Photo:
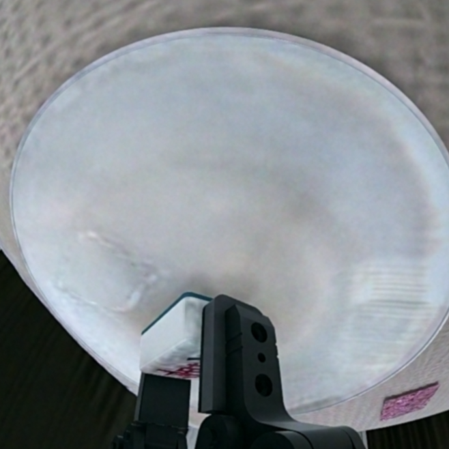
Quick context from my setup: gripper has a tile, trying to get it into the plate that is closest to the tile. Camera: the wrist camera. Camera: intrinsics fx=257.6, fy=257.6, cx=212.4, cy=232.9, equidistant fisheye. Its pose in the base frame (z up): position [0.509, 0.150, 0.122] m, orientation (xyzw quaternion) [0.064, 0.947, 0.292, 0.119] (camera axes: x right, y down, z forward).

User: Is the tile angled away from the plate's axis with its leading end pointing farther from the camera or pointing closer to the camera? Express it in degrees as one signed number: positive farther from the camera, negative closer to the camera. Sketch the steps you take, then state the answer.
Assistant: Leading end at (195, 323)
10 mm back along its center line: (196, 345)
If it were straight, that would be at (190, 343)
The difference has a component of 1.1 px farther from the camera
At about 1.18 px/mm, that's 1.1 / 1.18 = 0.9 mm
Its rear end leans asin(0.9 / 10) = 5° that way, so its leading end points closer to the camera
Answer: -5

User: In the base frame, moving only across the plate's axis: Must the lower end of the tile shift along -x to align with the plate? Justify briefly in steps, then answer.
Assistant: Move right ≈ 1.3 mm, along [-0.92, 0.38, 0.00]
Move farther from the camera ≈ -1.4 mm, along [0.38, 0.92, 0.00]
x: 1.3 × -0.92 + -1.4 × 0.38 = -1.7 mm
Answer: yes

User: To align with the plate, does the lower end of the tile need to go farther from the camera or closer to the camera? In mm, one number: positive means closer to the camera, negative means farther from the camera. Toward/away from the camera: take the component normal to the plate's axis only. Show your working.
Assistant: Leading end at (195, 323), plate at (202, 312)
Gap along the axis ≈ 5.3 mm
Pushed straight in, it lands at (198, 313)
Its miss has a component of 1.8 px farther from the camera
Scale that way ≈ 1.35 px/mm
Offset = 1.8 / 1.35 = 1.3 mm
Answer: 1.3

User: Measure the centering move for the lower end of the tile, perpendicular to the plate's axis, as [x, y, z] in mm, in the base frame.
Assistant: [-1.8, -0.7, 0.0]

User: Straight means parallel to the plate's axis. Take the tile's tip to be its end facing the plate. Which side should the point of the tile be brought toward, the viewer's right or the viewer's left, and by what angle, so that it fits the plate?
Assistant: The viewer's right, 16°

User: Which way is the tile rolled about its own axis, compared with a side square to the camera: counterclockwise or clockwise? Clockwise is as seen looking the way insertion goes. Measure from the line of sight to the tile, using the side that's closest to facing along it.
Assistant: clockwise

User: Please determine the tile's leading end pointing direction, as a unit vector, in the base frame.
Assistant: [0.22, -0.20, -0.96]
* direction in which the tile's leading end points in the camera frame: [-0.07, -0.69, 0.72]
